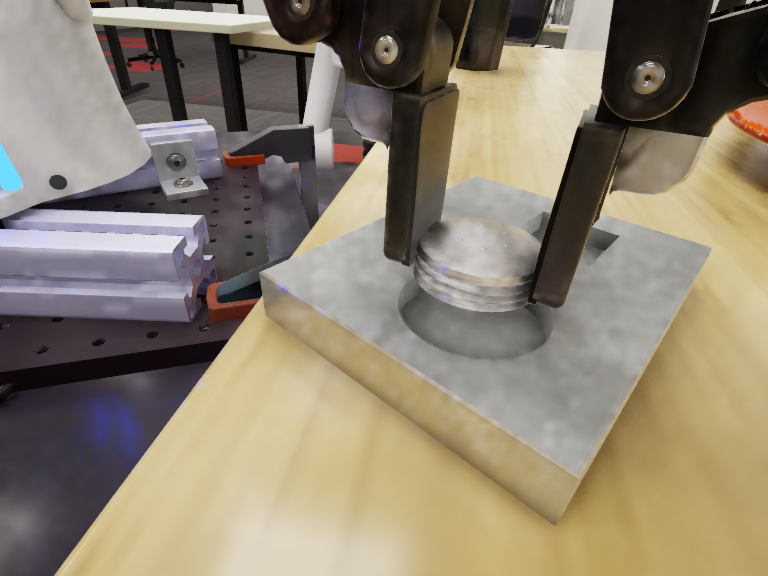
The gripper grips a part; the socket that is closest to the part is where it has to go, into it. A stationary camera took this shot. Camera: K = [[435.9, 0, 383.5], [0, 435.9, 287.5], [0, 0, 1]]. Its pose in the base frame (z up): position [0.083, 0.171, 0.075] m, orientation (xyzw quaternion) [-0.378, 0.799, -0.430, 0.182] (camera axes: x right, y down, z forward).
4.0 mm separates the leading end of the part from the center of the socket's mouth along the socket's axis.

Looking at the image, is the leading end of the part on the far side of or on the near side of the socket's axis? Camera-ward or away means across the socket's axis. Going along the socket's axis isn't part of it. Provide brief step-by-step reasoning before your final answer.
Lower end at (475, 274), socket at (474, 306)
Gap along the axis ≈ 4.0 mm
Pushed straight in, it lands at (472, 288)
Its miss has a component of 17.6 px to the far side
Scale that way ≈ 2.31 px/mm
Offset = 17.6 / 2.31 = 7.6 mm
So: far side

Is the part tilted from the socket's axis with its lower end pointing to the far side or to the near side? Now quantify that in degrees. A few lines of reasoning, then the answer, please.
If it were straight, the part would be seen about 59° from end-on
It's seen about 59° from end-on
Its top leans 59 - 59 = 0°
So: 0 degrees

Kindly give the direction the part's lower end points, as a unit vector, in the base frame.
[0.01, 0.01, -1.00]

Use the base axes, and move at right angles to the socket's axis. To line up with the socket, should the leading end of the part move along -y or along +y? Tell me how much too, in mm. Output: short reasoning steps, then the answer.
Move right ≈ 1.1 mm, along [-0.83, -0.56, 0.00]
Move to the far side ≈ -7.6 mm, along [0.56, -0.83, 0.00]
y: 1.1 × -0.56 + -7.6 × -0.83 = 5.7 mm
So: +y, 5.7 mm

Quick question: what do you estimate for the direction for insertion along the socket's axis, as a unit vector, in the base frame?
[0.00, 0.00, -1.00]

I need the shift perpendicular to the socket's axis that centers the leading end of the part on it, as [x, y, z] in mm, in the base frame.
[-5.2, 5.7, 0.0]
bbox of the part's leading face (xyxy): [413, 245, 539, 312]
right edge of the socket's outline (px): (554, 320)
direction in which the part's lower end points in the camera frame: [-0.05, 0.83, 0.56]
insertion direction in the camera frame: [-0.03, 0.83, 0.56]
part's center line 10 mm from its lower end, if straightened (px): (481, 238)
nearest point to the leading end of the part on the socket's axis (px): (476, 292)
